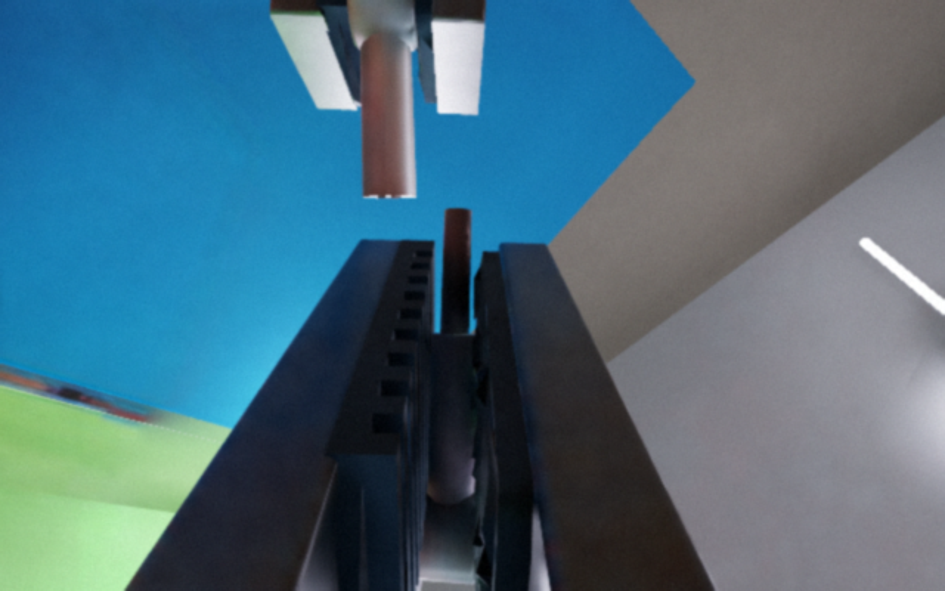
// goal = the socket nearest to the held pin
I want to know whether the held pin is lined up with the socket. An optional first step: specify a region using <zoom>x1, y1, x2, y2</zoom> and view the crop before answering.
<zoom>290, 150, 630, 490</zoom>
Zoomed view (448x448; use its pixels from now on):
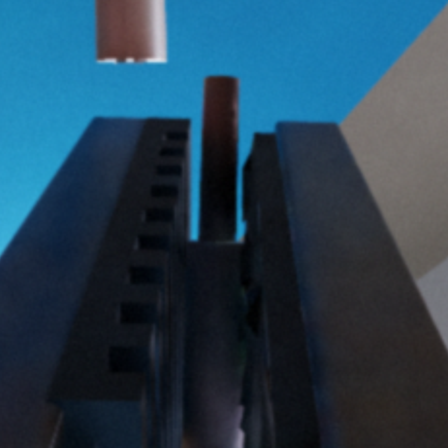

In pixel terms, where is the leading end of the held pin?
(221, 75)

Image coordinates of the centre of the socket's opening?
(132, 59)

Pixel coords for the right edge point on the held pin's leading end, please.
(239, 76)

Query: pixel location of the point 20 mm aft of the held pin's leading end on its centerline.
(215, 300)

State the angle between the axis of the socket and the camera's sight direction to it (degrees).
85

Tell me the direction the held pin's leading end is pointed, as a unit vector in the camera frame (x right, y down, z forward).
[0.03, -1.00, 0.03]

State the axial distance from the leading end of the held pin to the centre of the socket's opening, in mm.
1.3

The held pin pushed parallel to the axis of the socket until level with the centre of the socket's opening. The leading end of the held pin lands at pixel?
(222, 61)

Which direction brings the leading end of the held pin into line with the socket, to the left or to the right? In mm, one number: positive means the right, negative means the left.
-8.2

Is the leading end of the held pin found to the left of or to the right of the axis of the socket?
Right

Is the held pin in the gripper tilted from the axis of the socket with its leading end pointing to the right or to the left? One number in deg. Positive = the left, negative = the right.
0

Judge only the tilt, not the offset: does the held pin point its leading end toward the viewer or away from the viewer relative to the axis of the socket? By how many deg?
6° away

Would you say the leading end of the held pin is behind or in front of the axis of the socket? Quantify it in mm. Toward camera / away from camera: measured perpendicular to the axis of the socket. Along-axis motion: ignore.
2.4 mm in front
